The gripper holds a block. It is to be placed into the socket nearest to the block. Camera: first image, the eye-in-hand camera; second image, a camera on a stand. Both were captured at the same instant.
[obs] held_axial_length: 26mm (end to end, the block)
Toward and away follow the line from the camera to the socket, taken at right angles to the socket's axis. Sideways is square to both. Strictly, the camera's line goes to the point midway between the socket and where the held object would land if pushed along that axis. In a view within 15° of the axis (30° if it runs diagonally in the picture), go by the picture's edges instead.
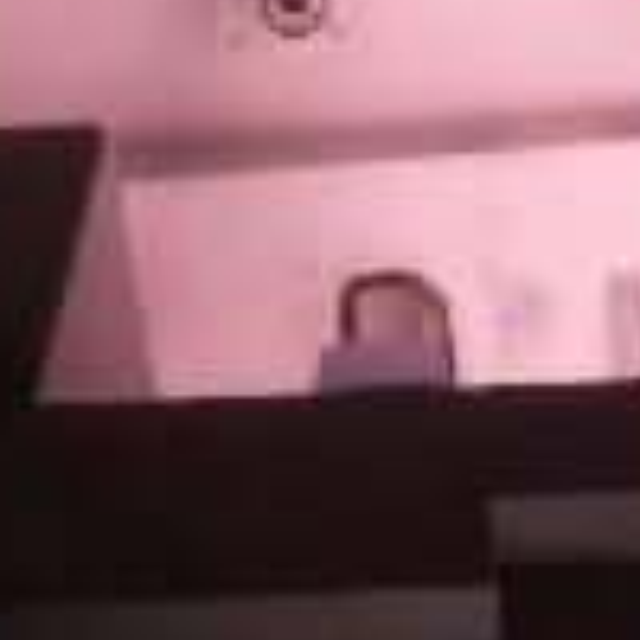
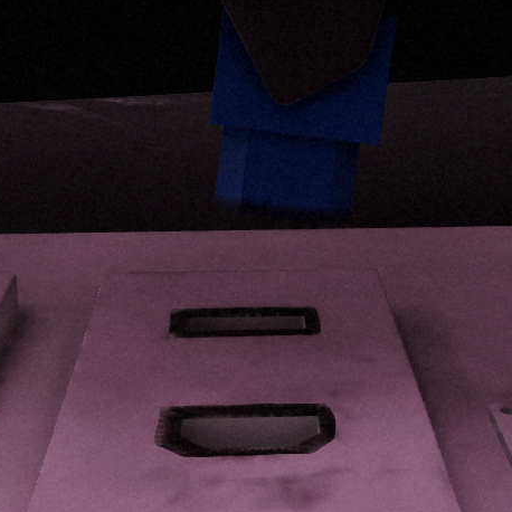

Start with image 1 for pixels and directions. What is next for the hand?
Swing the block's rear end 4° right and 10° to the far side, pivoting on its leading end. Shift the block 4.3 mm right and 6.2 mm to the far side. Then guide it straight in.
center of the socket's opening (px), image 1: [399, 370]
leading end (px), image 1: [382, 435]
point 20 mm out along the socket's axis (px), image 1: [430, 443]
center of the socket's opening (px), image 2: [250, 429]
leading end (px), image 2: [281, 212]
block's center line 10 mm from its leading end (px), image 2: [291, 135]
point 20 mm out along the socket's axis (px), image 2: [248, 285]
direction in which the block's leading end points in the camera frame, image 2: [-0.13, 0.98, 0.15]
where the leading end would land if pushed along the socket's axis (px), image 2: [282, 407]
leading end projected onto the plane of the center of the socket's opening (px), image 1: [346, 335]
